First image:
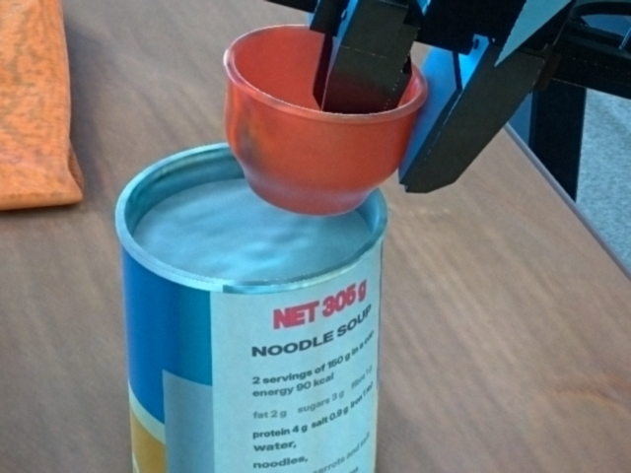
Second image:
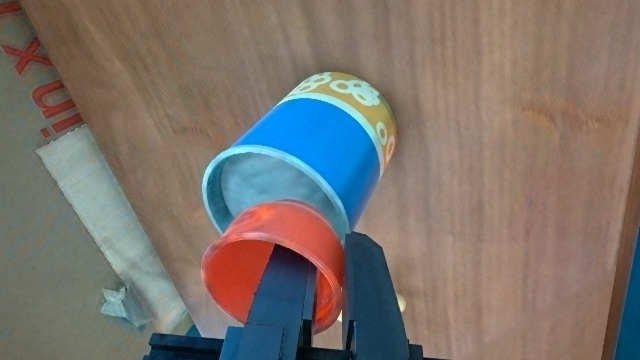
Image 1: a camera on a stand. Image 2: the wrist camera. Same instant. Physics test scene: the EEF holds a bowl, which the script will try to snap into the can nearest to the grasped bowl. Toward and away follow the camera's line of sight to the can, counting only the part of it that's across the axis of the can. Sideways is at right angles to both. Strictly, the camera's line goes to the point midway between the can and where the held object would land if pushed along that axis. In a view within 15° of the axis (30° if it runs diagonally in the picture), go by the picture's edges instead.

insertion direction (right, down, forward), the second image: [0.38, -0.54, 0.75]
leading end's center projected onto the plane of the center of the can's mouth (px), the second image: x=300, y=222
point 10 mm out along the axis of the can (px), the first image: x=251, y=172
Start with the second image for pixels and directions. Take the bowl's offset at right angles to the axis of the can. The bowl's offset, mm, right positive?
10.1 mm
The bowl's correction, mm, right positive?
-10.1 mm
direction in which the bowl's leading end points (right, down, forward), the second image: [0.24, -0.55, 0.80]
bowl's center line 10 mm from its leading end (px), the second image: x=289, y=245
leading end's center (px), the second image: x=296, y=227
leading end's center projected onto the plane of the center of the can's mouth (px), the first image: x=305, y=201
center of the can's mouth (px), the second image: x=271, y=218
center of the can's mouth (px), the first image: x=251, y=208
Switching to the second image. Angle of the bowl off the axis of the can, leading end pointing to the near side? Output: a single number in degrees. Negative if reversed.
-5
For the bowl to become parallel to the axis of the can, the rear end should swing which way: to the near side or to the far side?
far side
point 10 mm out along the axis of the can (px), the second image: x=258, y=234
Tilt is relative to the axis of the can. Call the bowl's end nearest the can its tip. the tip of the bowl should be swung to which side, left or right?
right
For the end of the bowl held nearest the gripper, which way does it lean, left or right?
right
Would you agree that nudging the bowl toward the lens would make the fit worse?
Yes
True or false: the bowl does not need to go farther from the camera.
False
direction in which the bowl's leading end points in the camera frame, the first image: [-0.16, 0.85, 0.50]
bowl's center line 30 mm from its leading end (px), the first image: x=325, y=76
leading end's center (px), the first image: x=305, y=189
